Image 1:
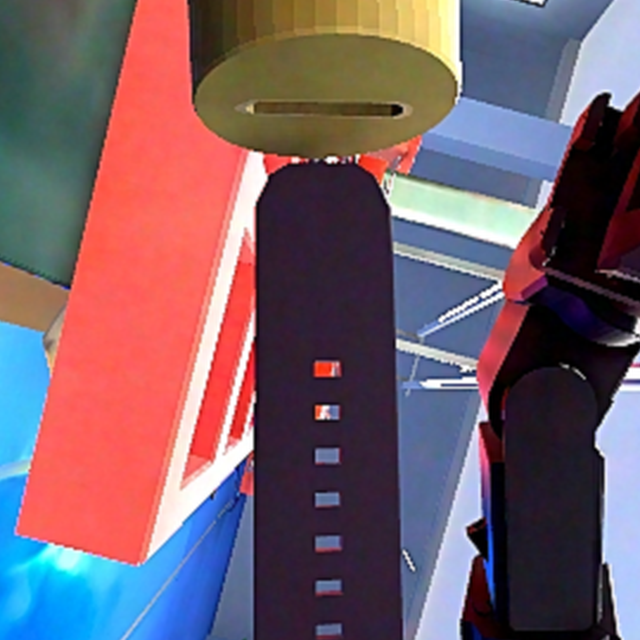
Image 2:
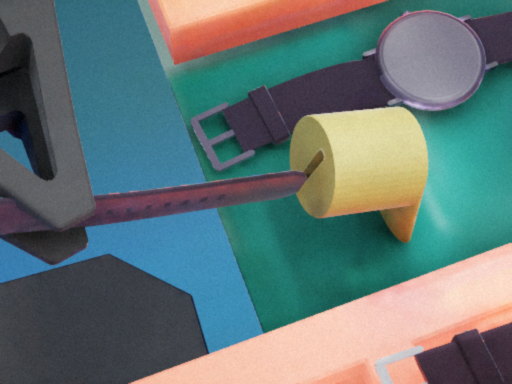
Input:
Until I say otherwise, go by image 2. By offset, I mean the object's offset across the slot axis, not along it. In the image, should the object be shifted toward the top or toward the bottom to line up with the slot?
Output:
Toward the top
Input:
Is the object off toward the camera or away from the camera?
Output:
toward the camera
